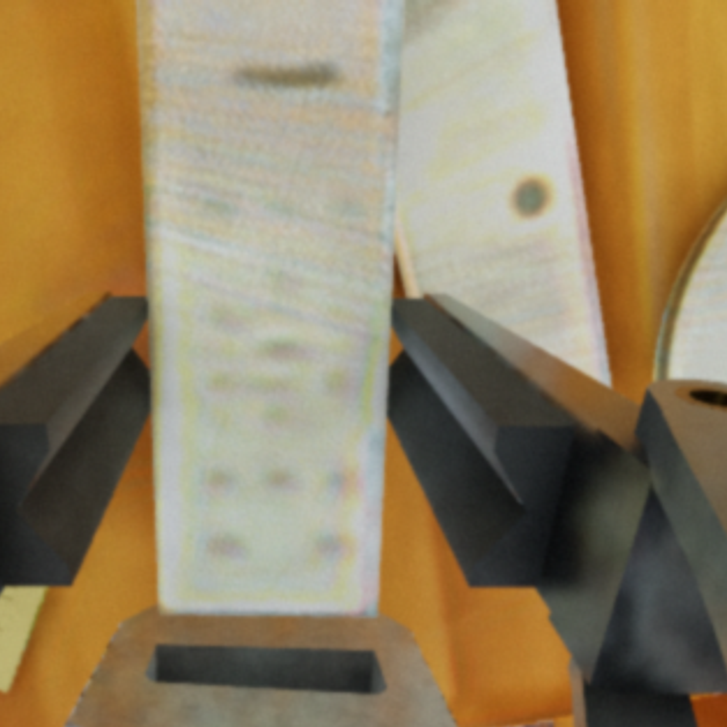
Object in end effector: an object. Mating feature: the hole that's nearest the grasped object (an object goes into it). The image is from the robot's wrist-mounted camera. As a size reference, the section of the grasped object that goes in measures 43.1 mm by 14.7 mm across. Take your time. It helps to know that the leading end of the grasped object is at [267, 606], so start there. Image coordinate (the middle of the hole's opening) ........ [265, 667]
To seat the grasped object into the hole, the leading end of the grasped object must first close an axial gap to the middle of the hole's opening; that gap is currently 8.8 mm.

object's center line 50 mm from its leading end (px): [269, 355]
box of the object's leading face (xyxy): [159, 591, 377, 622]
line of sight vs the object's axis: 66°
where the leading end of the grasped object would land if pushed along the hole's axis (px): [266, 647]
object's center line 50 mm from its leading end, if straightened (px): [274, 355]
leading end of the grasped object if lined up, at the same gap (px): [266, 624]
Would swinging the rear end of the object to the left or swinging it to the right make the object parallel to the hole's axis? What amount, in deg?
right, 1°
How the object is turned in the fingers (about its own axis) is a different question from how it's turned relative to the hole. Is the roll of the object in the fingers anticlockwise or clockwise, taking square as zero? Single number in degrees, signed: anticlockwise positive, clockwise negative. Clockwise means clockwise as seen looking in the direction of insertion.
-1
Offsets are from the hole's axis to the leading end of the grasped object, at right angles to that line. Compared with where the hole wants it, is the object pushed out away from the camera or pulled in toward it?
Pushed out
